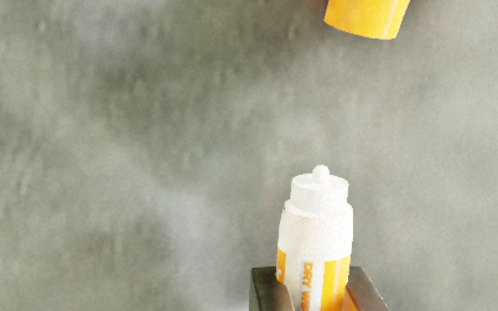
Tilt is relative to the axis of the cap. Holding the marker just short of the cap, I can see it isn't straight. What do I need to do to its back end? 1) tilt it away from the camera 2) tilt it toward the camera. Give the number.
1
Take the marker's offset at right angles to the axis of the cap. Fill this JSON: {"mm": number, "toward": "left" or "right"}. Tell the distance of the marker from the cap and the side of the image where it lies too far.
{"mm": 1, "toward": "right"}
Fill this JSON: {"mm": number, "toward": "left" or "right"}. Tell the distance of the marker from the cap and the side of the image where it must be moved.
{"mm": 1, "toward": "left"}
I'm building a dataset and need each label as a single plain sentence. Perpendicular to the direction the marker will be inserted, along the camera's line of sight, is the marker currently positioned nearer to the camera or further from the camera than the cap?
It is positioned nearer to the camera.
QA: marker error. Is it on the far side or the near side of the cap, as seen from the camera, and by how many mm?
Near side, 7 mm
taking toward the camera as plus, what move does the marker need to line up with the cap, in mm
-7 mm
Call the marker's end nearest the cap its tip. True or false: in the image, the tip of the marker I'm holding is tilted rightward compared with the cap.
False
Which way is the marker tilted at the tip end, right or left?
Left
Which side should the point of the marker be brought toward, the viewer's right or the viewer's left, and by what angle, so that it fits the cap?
The viewer's right, 11°
